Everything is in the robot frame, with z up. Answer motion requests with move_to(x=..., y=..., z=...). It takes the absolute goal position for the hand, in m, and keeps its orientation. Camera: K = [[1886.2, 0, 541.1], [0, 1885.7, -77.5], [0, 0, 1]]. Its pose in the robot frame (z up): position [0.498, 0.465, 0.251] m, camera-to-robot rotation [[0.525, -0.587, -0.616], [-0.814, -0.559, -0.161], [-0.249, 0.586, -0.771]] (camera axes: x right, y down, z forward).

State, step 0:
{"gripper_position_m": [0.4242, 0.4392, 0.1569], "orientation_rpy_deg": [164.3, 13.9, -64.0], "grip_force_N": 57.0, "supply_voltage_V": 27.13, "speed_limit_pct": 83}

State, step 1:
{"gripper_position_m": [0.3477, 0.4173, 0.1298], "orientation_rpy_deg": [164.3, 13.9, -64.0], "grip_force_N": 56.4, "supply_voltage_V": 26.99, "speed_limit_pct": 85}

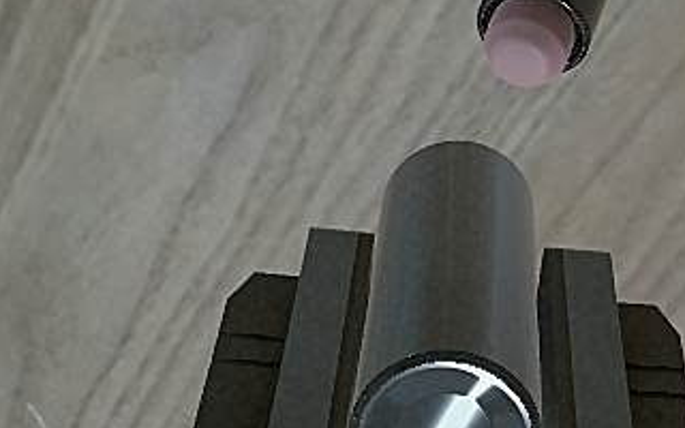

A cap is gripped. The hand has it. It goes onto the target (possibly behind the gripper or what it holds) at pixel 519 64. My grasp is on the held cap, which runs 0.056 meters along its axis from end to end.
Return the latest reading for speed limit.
85%
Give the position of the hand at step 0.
[0.4242, 0.4392, 0.1569]
